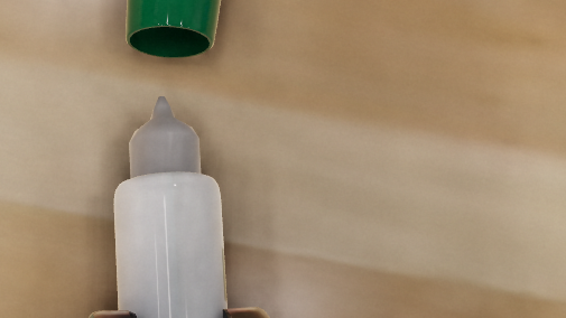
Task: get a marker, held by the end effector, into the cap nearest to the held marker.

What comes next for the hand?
Swing the marker's tail end 8.3 degrees left, pivoting on its leading end. Move the marker 1.7 mm to the far side. Then slide it straight in.

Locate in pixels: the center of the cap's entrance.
(169, 42)

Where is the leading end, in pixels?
(161, 97)

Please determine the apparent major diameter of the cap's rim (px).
80

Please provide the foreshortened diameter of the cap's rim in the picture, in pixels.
30

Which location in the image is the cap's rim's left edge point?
(129, 40)

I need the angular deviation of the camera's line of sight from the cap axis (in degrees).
68.2

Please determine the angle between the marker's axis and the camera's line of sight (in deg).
71.9

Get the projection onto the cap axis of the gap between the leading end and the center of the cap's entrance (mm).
10.5

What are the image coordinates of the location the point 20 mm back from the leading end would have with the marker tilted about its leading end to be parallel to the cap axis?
(149, 211)

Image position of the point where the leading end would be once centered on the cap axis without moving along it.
(163, 100)

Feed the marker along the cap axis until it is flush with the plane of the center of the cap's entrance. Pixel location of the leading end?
(167, 38)

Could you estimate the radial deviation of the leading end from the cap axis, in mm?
1.7
